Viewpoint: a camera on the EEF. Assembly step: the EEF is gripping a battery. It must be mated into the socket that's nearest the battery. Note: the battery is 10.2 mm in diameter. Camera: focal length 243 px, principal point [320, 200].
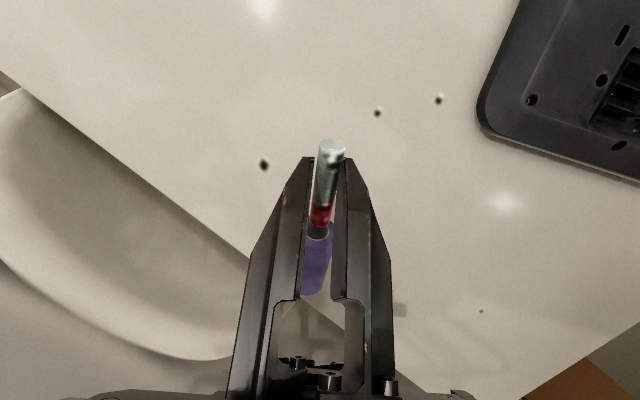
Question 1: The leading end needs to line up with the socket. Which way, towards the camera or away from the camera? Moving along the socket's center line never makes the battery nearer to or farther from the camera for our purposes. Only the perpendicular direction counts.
Towards
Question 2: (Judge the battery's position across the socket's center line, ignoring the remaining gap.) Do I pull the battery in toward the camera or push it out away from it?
Pull it in toward the camera, 2 mm.
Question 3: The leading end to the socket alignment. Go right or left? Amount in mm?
0 mm
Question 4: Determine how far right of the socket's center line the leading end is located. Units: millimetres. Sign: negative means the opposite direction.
0
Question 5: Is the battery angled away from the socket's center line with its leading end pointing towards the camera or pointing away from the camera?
Away
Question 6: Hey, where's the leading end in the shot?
[319, 221]
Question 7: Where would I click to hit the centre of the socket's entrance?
[316, 230]
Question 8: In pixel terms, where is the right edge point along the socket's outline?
[328, 232]
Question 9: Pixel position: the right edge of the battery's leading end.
[328, 223]
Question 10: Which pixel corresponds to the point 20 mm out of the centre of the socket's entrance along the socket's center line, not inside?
[322, 201]
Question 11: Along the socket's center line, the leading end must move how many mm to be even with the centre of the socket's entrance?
5 mm
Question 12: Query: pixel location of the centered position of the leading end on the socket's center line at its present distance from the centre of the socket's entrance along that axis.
[317, 224]
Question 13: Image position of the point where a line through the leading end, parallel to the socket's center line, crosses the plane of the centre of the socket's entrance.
[317, 227]
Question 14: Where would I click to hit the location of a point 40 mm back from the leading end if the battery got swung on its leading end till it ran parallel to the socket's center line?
[333, 152]
